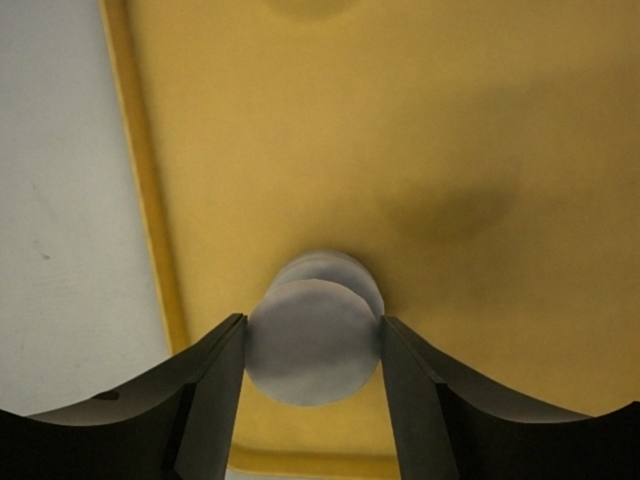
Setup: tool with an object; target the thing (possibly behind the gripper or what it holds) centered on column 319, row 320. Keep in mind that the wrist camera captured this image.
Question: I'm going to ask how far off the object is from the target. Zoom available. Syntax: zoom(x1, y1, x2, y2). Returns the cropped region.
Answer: zoom(220, 190, 440, 410)
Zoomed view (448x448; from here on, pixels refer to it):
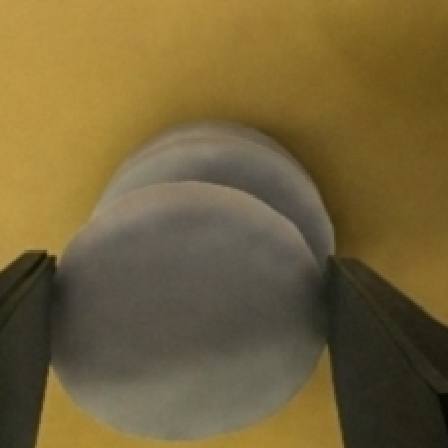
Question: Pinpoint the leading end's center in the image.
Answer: (186, 308)
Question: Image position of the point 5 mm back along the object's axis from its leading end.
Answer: (187, 325)
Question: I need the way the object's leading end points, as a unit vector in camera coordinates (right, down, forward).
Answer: [-0.06, -0.37, 0.93]
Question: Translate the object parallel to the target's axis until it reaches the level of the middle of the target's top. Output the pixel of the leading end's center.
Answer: (202, 263)
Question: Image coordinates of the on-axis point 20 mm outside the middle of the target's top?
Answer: (185, 310)
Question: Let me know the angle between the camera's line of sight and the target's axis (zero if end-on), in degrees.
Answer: 27
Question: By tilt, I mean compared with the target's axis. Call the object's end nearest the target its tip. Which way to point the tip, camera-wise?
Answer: Away from the camera.
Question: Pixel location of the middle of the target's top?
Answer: (201, 264)
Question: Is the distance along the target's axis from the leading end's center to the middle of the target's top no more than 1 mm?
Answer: no
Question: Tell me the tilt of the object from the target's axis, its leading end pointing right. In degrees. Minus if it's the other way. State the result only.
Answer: -14
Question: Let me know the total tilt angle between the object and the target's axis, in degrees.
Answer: 14
